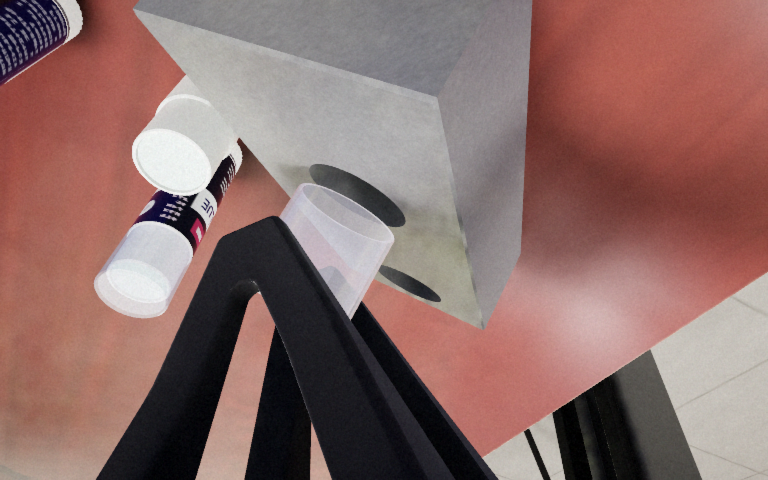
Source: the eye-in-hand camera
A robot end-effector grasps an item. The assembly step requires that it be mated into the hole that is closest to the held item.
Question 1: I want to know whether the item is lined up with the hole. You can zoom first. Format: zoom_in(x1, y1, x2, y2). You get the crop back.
zoom_in(240, 100, 450, 310)
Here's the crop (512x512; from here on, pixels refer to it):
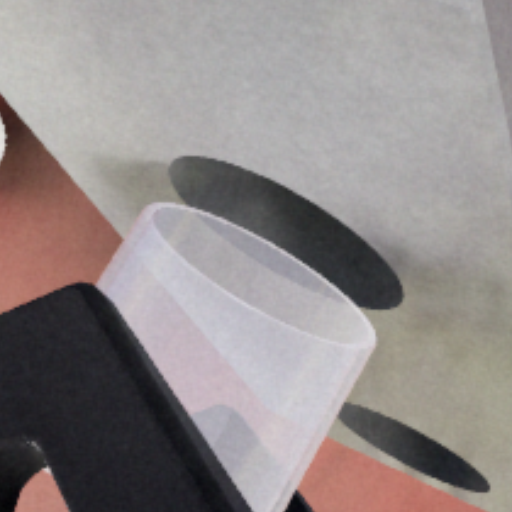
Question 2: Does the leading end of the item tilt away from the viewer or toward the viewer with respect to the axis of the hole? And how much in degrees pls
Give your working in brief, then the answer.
If it were straight, the item would be seen about 75° from end-on
It's seen about 76° from end-on
Its rear end leans 76 - 75 = 1° away from the viewer, so its leading end points toward the viewer
Final answer: Toward, 1°
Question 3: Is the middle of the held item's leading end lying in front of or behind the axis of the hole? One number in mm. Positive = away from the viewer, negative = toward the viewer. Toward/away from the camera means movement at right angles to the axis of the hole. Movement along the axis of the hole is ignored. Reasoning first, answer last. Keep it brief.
Leading end at x=260, y=278, hole at x=285, y=237
Gap along the axis ≈ 5.3 mm
Pushed straight in, it lands at x=287, y=232
Its miss has a component of 5.0 px toward the viewer
Scale that way ≈ 3.09 px/mm
Offset = 5.0 / 3.09 = 1.6 mm
Final answer: -1.6
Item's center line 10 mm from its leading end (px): x=206, y=369
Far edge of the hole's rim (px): x=267, y=267
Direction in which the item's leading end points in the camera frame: [0.47, -0.85, 0.24]
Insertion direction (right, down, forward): [0.47, -0.85, 0.25]
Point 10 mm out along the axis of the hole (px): x=233, y=324
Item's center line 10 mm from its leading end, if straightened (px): x=206, y=369
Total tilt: 0°
